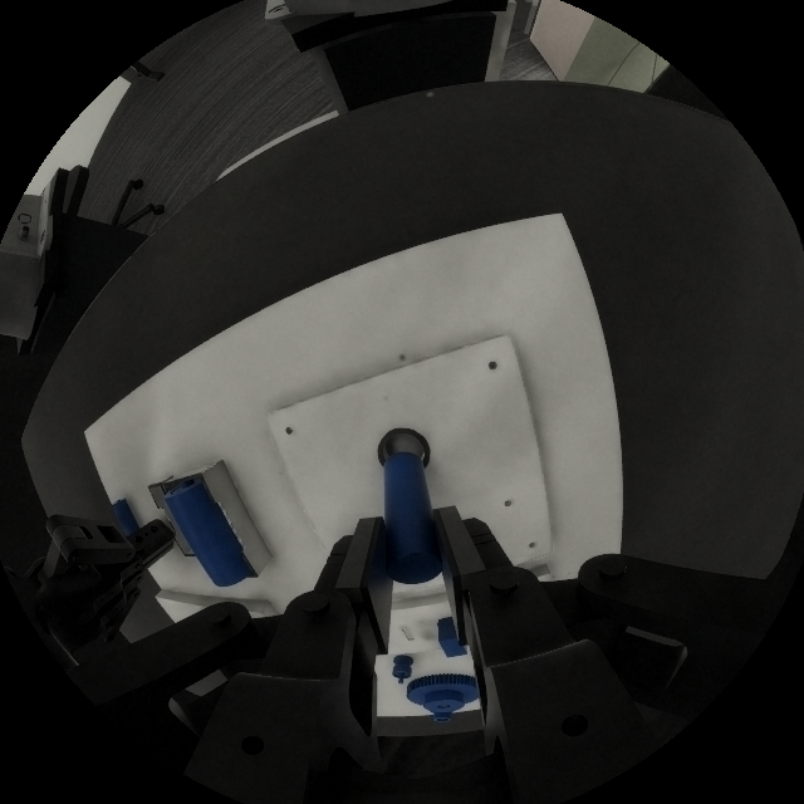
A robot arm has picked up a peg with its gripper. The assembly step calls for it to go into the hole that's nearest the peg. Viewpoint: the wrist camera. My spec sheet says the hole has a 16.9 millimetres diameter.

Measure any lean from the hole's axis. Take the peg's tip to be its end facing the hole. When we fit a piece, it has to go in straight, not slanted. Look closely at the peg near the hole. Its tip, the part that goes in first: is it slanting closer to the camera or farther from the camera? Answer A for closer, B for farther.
A

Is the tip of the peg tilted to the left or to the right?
The tip is tilted to the left.

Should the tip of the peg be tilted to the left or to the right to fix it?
The tip should be tilted to the right.

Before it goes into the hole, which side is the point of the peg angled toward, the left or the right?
It's angled toward the left.

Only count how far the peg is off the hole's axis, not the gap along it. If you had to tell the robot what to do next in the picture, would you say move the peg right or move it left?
I'd say move it left.

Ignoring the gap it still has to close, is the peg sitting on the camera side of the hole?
No

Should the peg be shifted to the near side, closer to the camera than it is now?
Yes

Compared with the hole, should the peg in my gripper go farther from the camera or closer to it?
It should go closer to the camera.
